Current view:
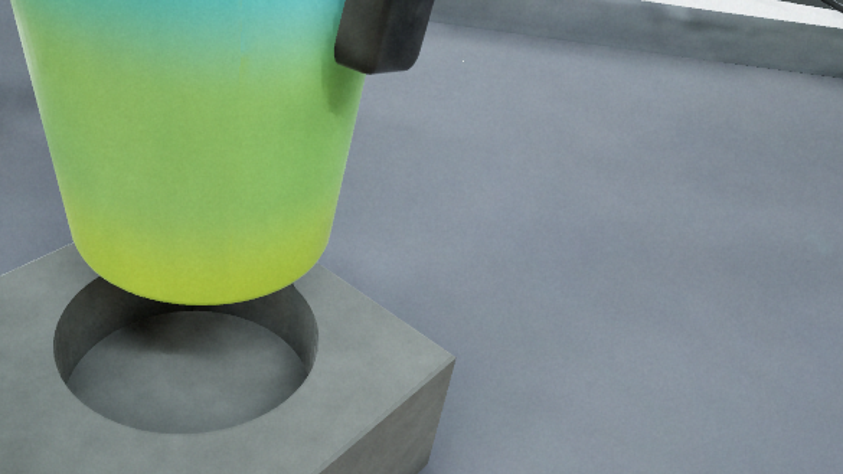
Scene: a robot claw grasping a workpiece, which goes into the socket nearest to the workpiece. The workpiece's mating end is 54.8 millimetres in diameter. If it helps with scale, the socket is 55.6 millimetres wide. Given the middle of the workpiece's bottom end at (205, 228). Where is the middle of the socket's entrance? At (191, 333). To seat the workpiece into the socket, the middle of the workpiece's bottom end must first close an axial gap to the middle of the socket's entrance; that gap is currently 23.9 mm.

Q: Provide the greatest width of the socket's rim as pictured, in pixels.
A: 266
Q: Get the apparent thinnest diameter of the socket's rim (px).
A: 181
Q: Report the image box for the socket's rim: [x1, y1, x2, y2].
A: [53, 252, 319, 434]
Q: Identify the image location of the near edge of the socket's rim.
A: (190, 434)
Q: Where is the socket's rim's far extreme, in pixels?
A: (192, 251)
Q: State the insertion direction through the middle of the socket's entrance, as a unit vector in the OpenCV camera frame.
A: [-0.18, 0.76, 0.62]
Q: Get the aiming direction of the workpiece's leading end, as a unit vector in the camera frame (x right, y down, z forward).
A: [-0.17, 0.77, 0.62]
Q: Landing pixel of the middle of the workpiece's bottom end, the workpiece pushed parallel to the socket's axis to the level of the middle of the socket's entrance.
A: (205, 310)
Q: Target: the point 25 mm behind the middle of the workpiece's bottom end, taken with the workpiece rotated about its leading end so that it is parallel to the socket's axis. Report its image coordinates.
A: (206, 126)
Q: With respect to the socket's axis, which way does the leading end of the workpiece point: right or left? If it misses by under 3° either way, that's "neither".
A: neither
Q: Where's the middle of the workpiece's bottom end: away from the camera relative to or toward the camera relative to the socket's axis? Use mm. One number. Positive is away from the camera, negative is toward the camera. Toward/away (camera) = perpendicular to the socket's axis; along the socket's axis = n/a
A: 7.1
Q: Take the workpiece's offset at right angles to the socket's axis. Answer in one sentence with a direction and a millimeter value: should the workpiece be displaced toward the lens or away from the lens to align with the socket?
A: It should be displaced 7.1 mm toward the lens.
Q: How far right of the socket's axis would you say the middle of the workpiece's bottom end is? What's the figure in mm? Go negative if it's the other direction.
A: 2.9
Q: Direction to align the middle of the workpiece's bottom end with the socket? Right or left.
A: left
